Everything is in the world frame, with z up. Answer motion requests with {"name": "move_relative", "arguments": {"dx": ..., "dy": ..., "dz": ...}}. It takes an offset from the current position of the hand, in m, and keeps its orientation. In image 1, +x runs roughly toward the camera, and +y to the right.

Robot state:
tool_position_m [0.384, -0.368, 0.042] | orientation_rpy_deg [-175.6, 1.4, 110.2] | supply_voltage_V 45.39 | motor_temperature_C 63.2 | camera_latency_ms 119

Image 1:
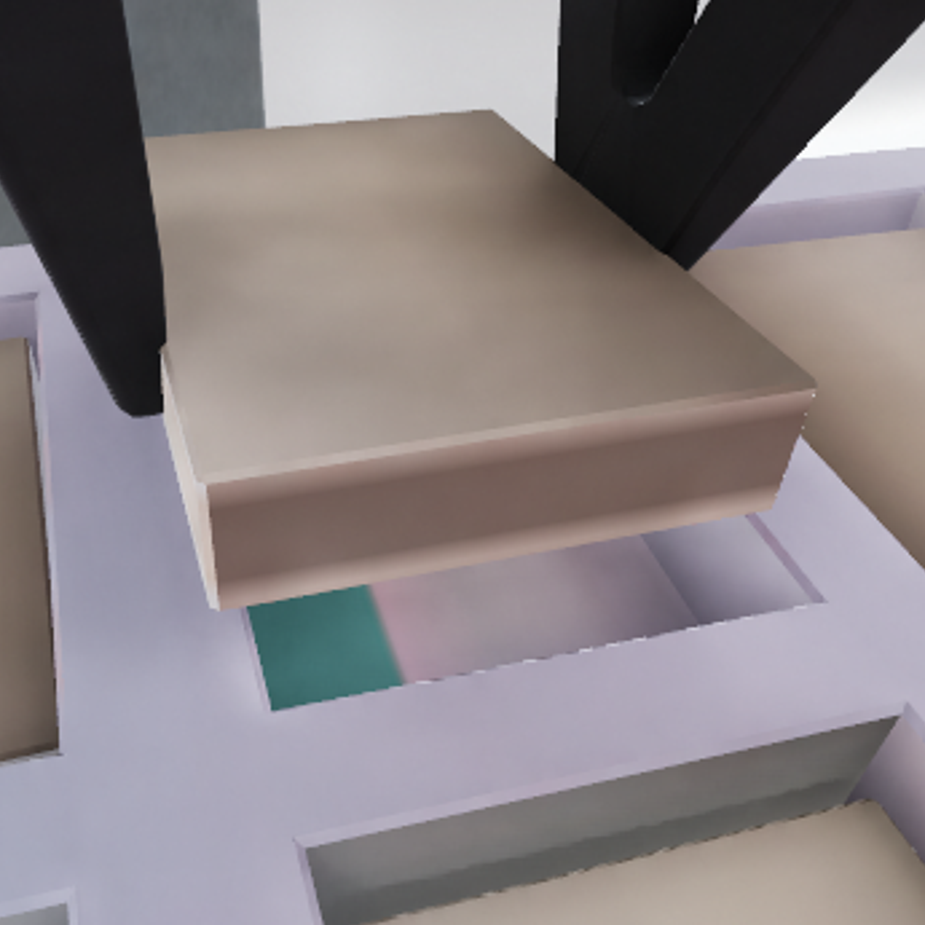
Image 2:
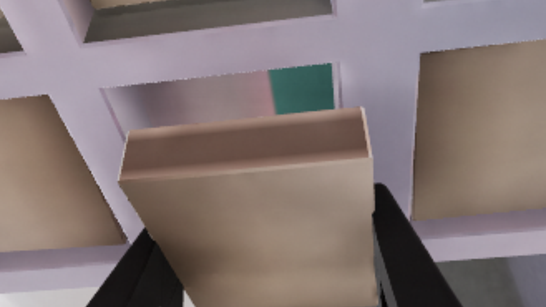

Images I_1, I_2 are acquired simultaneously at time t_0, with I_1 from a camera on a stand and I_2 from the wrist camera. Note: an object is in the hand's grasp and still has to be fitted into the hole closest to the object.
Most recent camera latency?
119 ms
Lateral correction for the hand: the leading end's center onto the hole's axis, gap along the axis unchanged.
{"name": "move_relative", "arguments": {"dx": -0.003, "dy": 0.004, "dz": 0.000}}
